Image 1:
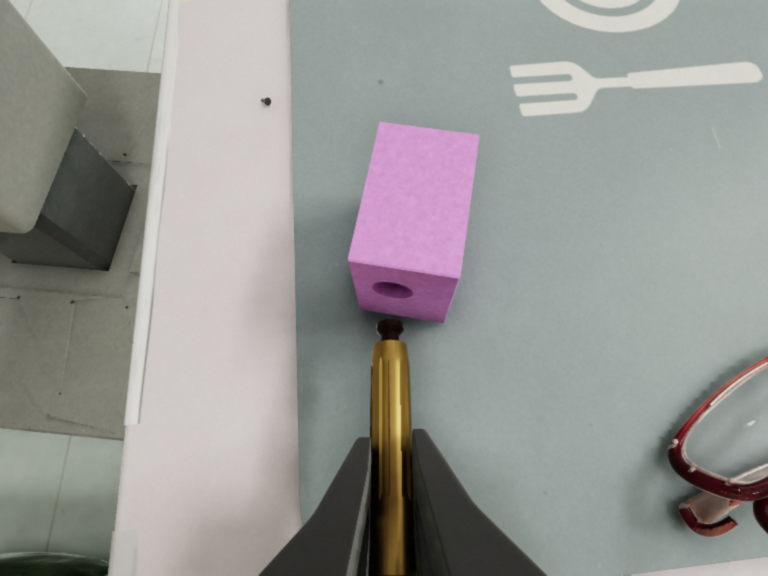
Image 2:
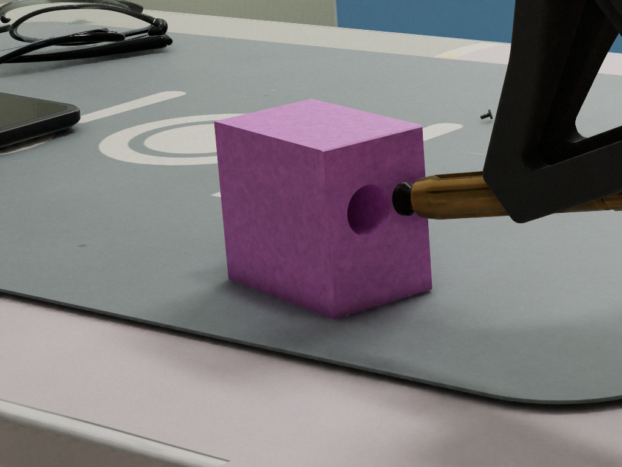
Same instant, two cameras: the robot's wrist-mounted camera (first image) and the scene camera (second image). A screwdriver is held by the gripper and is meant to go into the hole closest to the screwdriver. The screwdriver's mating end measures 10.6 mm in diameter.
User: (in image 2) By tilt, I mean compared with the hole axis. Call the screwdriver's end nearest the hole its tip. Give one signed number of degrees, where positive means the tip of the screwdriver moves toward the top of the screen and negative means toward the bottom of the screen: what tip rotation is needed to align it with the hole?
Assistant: 14
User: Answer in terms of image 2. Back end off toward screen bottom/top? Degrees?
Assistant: Toward screen top, 14°
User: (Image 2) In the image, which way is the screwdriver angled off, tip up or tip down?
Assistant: Tip down
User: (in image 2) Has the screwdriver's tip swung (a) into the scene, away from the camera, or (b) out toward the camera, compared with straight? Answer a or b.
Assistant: b
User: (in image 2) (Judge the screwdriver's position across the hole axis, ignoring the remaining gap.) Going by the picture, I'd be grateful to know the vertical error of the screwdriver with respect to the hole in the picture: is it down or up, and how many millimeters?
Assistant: Up, 5 mm
